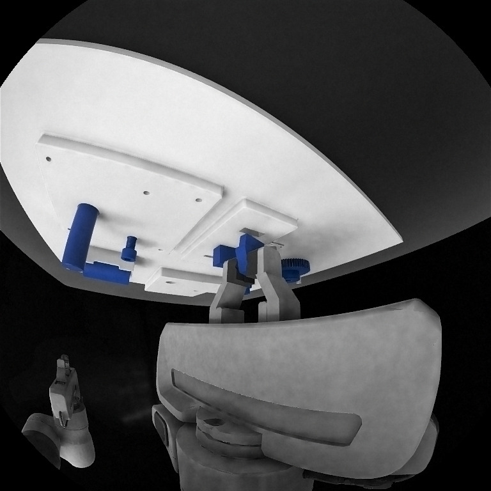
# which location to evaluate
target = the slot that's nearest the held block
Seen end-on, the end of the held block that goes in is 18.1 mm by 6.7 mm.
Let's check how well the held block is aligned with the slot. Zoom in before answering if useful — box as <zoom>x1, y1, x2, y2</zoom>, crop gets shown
<zoom>210, 200, 310, 300</zoom>
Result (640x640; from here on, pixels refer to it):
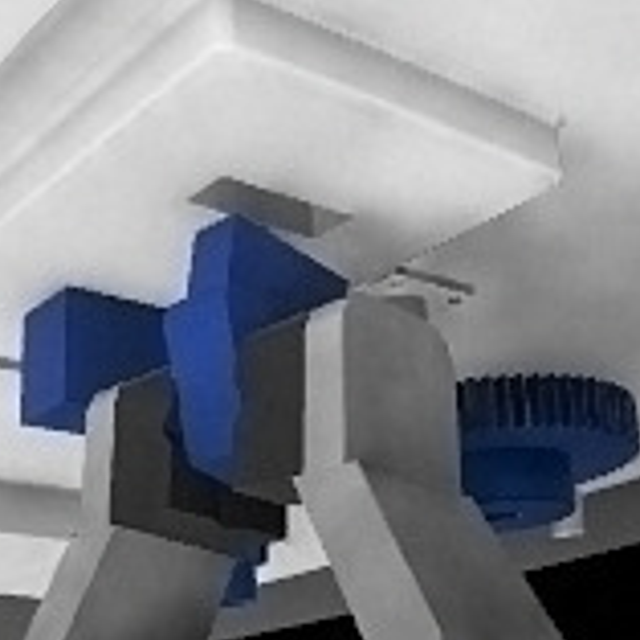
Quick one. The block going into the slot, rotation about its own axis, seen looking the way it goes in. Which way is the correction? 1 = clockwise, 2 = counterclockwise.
2
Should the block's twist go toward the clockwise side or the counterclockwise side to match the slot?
counterclockwise
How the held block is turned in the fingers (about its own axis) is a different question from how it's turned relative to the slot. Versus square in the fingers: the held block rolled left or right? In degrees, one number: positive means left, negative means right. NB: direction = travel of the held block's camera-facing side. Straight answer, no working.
1.7
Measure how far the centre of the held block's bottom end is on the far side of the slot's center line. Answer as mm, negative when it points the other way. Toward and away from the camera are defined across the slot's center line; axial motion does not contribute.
-3.6
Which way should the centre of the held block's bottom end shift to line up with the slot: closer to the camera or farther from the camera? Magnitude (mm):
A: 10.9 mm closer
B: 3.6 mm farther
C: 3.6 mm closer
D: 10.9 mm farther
B
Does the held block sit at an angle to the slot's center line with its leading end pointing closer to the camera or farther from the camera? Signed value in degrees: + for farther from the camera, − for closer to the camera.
7.7
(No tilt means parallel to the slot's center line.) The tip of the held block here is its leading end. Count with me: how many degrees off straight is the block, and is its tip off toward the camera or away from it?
7.7 degrees, away from the camera.
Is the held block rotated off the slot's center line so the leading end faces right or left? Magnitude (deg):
right, 7.2°
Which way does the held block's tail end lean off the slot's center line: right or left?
left
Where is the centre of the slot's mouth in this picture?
[271, 210]
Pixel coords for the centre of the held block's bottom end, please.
[273, 257]
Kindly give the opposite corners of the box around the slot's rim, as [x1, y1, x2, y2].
[184, 176, 355, 240]
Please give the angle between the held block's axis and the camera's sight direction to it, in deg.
58.7°
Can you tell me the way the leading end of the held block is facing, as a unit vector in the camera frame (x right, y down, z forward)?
[0.10, -0.86, 0.49]
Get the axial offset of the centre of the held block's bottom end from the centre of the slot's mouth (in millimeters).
7.6 mm
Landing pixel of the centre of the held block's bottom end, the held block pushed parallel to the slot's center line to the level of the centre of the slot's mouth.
[270, 196]
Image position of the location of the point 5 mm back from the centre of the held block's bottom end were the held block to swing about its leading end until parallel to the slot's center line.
[275, 298]
